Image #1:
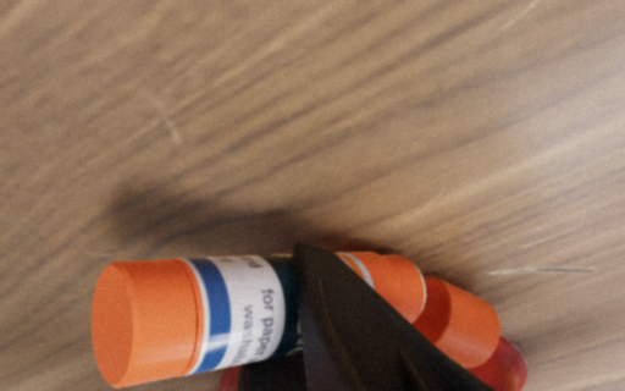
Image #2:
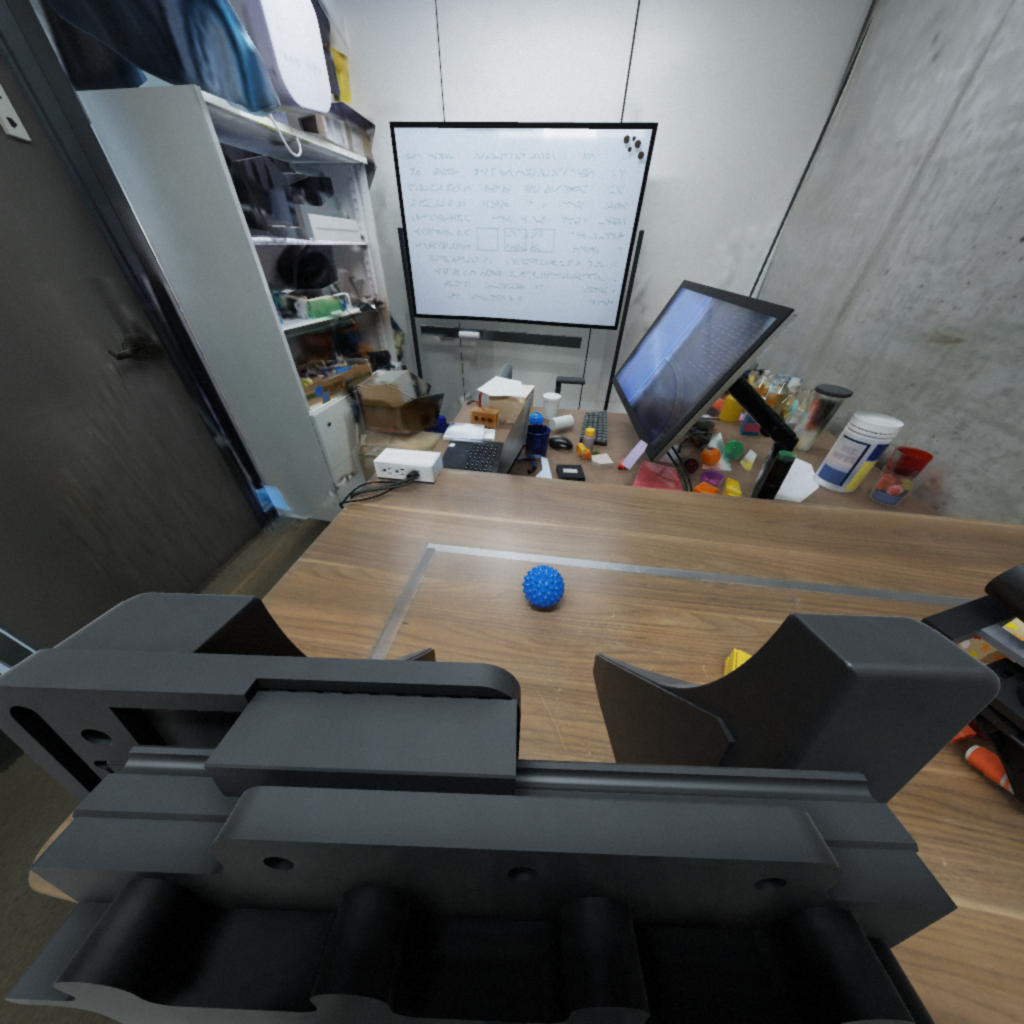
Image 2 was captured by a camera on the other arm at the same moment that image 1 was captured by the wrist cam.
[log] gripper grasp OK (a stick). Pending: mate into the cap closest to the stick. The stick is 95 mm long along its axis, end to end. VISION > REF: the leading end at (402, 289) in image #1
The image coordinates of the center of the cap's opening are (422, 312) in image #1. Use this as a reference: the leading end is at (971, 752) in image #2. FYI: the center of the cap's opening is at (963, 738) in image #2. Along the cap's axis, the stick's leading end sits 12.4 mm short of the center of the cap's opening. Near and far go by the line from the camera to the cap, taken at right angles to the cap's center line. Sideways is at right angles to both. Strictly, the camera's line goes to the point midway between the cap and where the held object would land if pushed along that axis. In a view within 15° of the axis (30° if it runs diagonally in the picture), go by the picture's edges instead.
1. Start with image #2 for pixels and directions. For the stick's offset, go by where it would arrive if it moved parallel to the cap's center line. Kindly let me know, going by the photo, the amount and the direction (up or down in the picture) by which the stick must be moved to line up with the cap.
Up, 5 mm

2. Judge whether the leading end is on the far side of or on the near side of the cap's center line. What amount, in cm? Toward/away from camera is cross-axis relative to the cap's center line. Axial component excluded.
Near side, 0.1 cm
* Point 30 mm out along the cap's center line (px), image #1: (355, 286)
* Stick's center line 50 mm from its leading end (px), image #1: (282, 303)
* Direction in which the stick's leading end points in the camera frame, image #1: [0.75, 0.05, 0.66]
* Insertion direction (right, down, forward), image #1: [0.79, 0.39, 0.47]
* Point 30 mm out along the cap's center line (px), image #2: (995, 769)
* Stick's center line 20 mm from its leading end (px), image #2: (999, 769)
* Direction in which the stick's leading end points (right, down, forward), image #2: [-0.20, -0.26, 0.94]
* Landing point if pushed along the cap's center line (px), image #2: (958, 739)
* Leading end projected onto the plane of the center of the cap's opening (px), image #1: (427, 300)

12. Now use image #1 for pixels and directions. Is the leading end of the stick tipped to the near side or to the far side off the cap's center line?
Far side

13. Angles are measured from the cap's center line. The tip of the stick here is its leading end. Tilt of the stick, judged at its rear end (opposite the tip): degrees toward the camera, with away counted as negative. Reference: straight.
13°
